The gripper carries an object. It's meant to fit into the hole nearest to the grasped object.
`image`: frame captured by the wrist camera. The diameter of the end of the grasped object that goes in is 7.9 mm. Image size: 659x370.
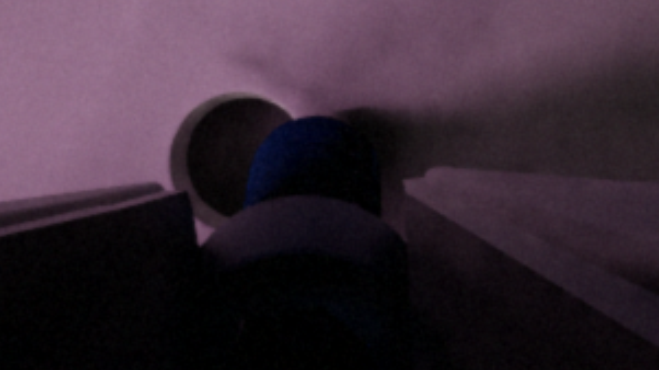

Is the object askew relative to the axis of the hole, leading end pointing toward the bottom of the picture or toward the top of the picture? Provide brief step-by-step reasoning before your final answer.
Leading end at (315, 174)
20 mm back along its center line: (305, 307)
If it were straight, that would be at (316, 185)
The difference has a component of 123.6 px toward the bottom of the picture
At about 19.95 px/mm, that's 123.6 / 19.95 = 6.2 mm
Its tail end leans asin(6.2 / 20) = 18° that way, so its leading end points toward the top of the picture
=> Up
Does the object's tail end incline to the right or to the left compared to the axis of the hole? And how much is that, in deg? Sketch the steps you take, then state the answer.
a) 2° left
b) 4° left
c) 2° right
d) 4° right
Leading end at (315, 174)
20 mm back along its center line: (305, 307)
If it were straight, that would be at (316, 185)
The difference has a component of 11.1 px to the left
At about 20.0 px/mm, that's 11.1 / 20.0 = 0.6 mm
Its tail end leans asin(0.6 / 20) = 2° that way, so its leading end points to the right
=> a
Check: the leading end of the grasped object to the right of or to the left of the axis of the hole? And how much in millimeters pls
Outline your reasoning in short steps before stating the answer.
Leading end at (315, 174), hole at (240, 162)
Gap along the axis ≈ 3.4 mm
Pushed straight in, it lands at (315, 173)
Its miss has a component of 74.9 px to the right
Scale that way ≈ 15.89 px/mm
Offset = 74.9 / 15.89 = 4.7 mm
=> 4.7 mm right
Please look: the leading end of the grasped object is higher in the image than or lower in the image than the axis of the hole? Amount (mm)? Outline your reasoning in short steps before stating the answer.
Leading end at (315, 174), hole at (240, 162)
Gap along the axis ≈ 3.4 mm
Pushed straight in, it lands at (315, 173)
Its miss has a component of 10.5 px toward the bottom of the picture
Scale that way ≈ 15.9 px/mm
Offset = 10.5 / 15.9 = 0.7 mm
=> 0.7 mm lower
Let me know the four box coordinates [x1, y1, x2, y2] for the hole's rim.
[171, 93, 309, 231]
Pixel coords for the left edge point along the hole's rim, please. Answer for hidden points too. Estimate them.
(171, 162)
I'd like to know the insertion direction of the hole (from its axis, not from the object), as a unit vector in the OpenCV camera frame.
[0.01, -0.06, 1.00]
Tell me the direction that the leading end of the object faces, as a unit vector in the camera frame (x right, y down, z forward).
[0.04, -0.36, 0.93]
